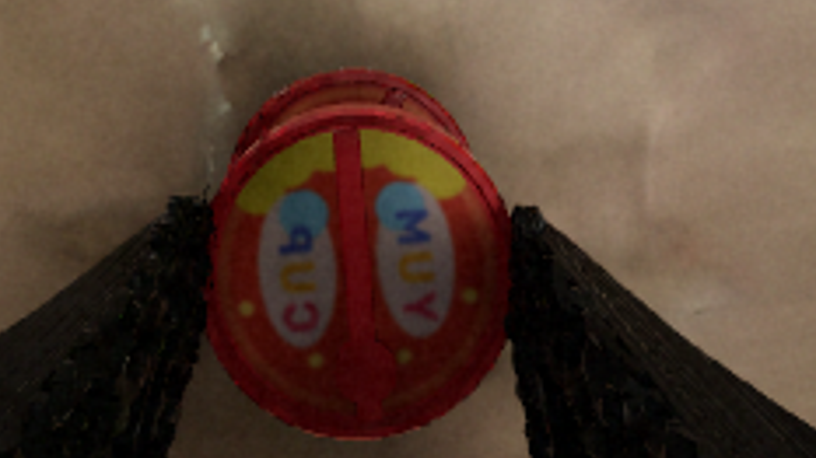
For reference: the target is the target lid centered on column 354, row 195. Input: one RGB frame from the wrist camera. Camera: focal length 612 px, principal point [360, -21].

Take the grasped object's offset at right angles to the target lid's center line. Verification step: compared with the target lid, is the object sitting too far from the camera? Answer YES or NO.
YES
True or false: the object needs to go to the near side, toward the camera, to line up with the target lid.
True
